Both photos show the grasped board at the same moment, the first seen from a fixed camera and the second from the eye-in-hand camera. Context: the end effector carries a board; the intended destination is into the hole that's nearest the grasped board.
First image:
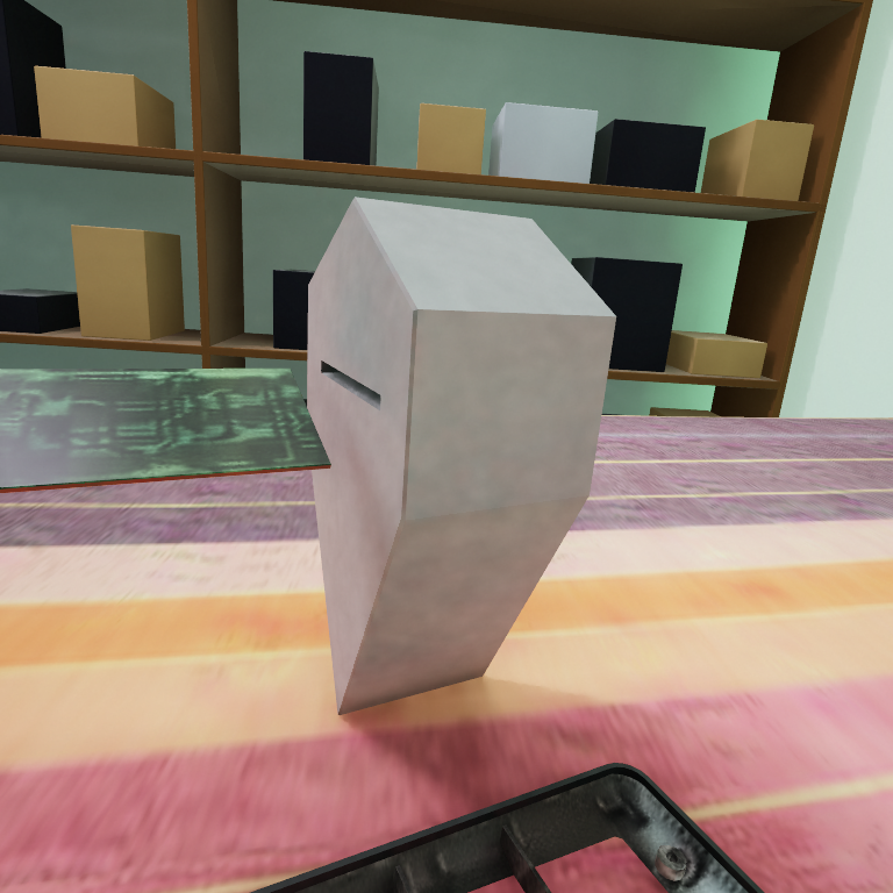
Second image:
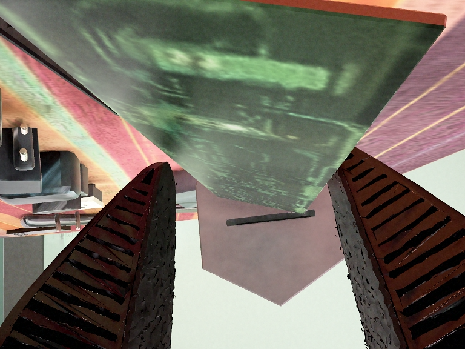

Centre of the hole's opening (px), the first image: (347, 382)
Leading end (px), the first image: (308, 413)
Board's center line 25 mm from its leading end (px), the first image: (188, 417)
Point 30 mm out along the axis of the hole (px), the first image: (211, 385)
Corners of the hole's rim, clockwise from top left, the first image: (321, 360), (381, 395), (380, 411), (321, 372)
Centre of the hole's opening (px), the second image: (270, 217)
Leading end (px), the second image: (259, 203)
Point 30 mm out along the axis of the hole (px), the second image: (266, 212)
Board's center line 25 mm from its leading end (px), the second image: (256, 197)
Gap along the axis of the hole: 10 mm
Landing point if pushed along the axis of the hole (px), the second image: (261, 206)
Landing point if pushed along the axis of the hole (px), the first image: (351, 411)

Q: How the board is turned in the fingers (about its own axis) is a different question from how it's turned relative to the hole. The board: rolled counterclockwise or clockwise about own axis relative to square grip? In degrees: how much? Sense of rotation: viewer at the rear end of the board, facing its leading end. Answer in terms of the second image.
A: 18° clockwise

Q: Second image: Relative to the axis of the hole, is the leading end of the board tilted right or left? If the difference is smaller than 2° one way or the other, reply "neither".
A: neither

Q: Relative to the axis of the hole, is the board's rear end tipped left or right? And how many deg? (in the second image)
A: 2° right

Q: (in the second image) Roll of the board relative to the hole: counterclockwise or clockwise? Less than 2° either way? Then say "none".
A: Clockwise

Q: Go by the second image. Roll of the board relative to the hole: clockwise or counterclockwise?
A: Clockwise

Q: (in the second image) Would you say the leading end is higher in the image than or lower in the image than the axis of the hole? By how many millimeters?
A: 6 mm higher

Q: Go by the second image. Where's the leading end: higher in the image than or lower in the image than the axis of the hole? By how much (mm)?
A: 6 mm higher

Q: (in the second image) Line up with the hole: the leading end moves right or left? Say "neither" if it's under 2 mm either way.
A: Right

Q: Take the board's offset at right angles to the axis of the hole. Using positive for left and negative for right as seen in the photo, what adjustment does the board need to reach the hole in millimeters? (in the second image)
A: -4 mm
